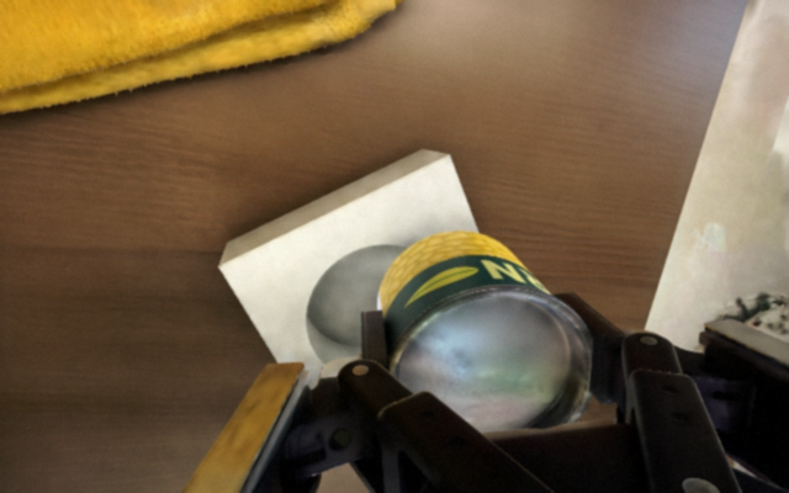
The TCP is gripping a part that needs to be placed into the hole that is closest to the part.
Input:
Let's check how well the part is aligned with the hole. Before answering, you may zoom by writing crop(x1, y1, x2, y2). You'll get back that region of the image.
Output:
crop(190, 103, 580, 493)
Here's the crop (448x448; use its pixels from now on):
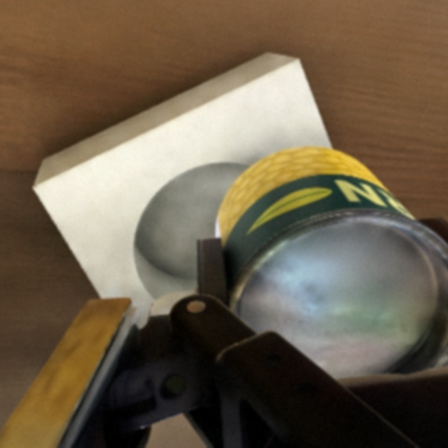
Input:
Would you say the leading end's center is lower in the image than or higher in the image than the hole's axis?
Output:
higher
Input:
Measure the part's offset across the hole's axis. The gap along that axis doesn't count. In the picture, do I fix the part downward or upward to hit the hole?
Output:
Fix it downward in the picture.
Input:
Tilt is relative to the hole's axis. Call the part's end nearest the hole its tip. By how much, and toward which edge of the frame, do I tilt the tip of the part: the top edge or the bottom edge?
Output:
4° toward the bottom edge
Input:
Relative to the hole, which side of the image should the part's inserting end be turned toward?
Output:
Left
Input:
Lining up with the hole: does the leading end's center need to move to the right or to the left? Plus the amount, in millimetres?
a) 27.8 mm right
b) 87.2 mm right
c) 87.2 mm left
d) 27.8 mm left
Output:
d
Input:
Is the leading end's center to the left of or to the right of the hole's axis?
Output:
right
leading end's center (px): (302, 228)
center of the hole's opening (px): (220, 244)
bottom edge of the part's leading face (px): (298, 303)
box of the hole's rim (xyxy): [133, 162, 299, 320]
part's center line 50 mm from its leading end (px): (341, 312)
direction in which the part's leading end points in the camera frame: [-0.09, -0.34, 0.94]
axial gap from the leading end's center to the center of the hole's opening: 12.5 mm
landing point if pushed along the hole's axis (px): (290, 216)
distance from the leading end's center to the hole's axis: 29.1 mm
